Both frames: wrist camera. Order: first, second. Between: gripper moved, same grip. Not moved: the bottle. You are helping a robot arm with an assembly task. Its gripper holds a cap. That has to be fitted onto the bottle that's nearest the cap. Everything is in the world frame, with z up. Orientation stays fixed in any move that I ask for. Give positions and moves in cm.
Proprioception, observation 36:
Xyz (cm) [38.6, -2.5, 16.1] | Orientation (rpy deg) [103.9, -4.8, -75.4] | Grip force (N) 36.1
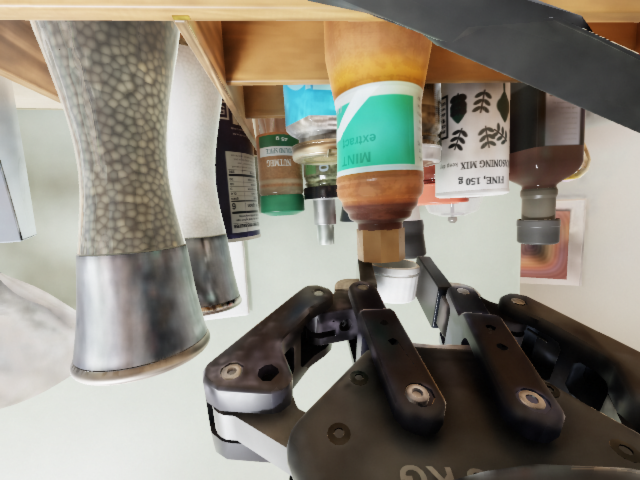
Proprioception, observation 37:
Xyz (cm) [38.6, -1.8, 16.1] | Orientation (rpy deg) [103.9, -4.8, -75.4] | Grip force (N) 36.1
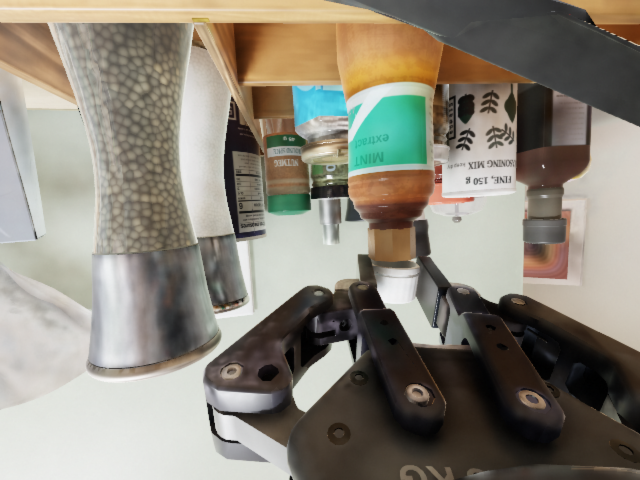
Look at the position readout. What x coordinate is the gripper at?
38.6 cm
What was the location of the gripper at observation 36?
[38.6, -2.5, 16.1]
